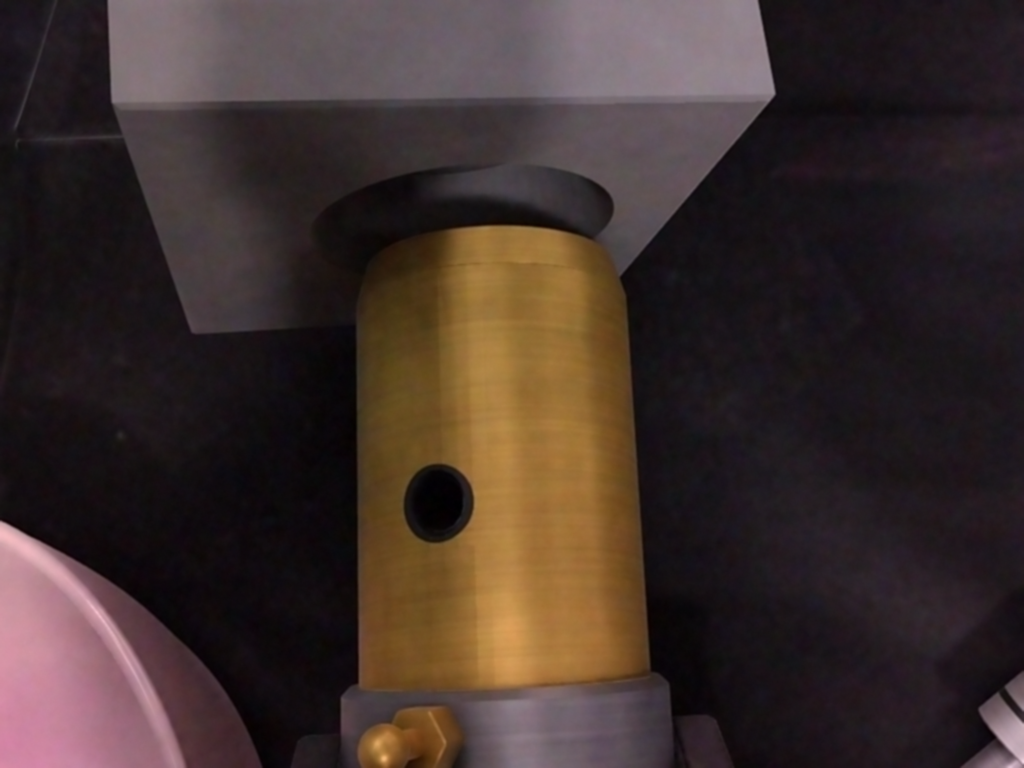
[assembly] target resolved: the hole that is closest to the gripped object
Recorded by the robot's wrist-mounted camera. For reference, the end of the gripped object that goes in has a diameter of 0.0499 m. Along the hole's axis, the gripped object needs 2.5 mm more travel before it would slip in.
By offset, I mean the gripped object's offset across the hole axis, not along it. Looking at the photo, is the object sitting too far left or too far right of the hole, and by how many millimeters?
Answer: Too far right, 4.1 mm

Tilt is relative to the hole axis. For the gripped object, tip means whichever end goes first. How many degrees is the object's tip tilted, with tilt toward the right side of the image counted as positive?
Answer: 4.5°

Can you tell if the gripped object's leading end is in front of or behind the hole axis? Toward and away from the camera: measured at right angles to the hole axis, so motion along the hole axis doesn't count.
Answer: behind

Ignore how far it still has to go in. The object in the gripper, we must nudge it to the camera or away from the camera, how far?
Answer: To the camera, 15.3 mm.

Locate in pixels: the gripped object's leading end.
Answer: (490,269)

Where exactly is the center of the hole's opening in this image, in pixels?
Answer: (462,229)

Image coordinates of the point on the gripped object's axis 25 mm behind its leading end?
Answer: (495,399)

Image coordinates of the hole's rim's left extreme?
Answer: (311,247)

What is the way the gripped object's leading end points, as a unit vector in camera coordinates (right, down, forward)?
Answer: [-0.04, -0.98, 0.22]

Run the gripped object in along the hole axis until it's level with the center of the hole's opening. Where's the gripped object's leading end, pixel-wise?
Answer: (488,256)

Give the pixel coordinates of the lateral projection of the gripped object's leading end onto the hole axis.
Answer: (464,243)

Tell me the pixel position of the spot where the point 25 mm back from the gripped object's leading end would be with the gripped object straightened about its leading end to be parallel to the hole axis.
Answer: (505,398)
